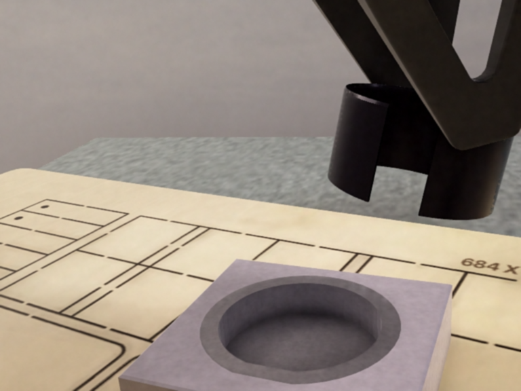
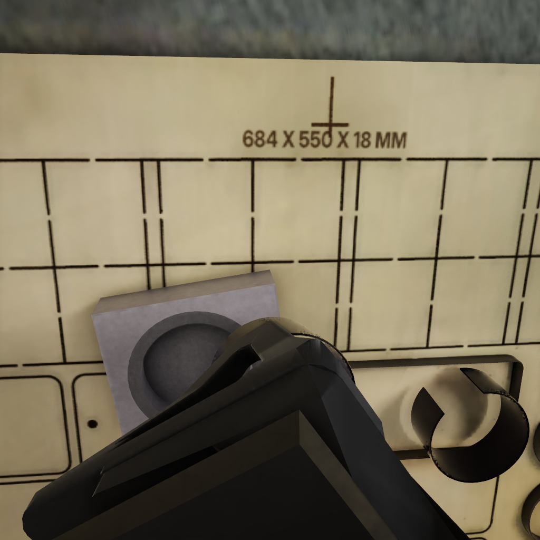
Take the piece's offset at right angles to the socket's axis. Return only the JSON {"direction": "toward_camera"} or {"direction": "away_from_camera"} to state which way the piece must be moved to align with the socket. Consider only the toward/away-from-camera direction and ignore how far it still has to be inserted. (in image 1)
{"direction": "toward_camera"}
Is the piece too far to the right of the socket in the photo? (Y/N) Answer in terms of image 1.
Y
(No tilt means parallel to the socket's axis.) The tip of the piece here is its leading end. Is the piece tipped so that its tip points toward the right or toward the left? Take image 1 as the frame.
Its tip points toward the left.
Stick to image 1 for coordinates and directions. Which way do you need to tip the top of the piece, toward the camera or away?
toward
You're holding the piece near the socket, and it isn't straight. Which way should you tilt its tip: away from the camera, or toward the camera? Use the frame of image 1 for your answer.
away
